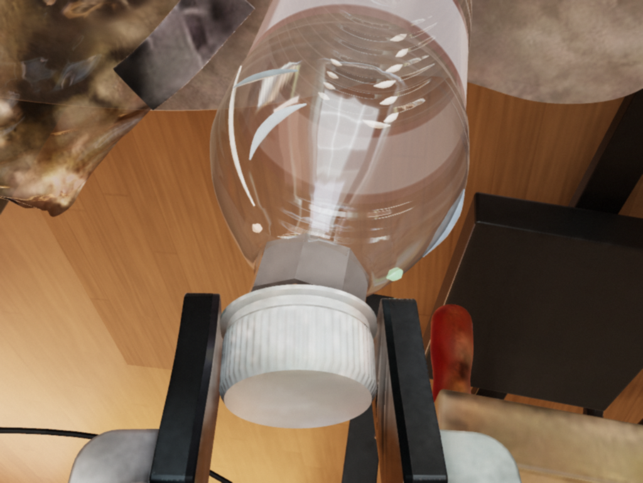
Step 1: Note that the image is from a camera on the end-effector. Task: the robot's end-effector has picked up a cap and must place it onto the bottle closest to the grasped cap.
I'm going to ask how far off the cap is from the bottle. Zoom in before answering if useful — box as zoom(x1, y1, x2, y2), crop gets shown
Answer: zoom(180, 200, 460, 480)
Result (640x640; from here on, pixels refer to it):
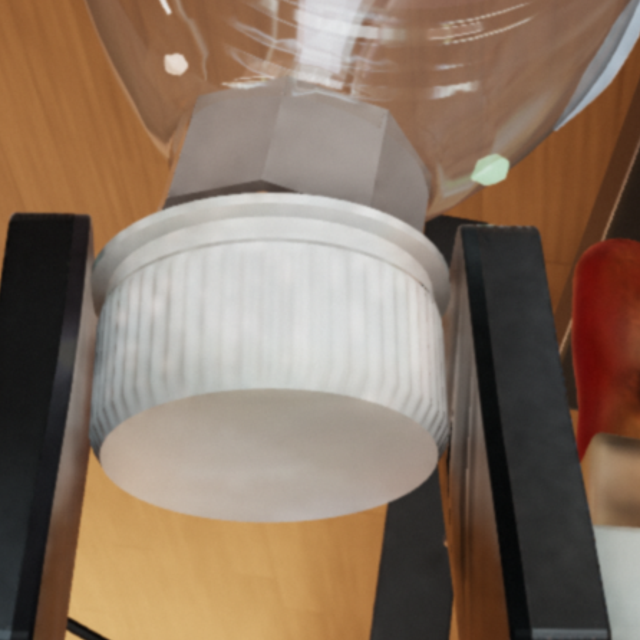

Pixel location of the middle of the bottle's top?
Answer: (277, 267)

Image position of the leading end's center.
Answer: (270, 287)

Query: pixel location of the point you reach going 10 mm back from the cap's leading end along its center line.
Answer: (270, 395)

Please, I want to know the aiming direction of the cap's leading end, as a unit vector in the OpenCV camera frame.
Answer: [-0.02, -0.80, 0.59]

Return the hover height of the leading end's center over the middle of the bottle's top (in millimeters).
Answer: 4.1

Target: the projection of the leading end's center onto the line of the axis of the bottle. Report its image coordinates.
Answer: (268, 305)

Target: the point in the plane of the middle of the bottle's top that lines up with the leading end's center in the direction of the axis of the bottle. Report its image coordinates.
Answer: (279, 248)

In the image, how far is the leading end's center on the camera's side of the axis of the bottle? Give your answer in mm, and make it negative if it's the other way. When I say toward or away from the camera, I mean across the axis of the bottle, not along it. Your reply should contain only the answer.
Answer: 2.9

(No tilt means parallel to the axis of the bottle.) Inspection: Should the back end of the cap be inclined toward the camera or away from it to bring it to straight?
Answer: The back end should be inclined 3.4° toward the camera.

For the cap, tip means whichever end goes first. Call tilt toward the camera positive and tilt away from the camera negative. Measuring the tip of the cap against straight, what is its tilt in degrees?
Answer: +3.4°

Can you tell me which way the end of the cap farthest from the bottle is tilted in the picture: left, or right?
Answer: Right

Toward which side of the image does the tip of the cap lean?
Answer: Left
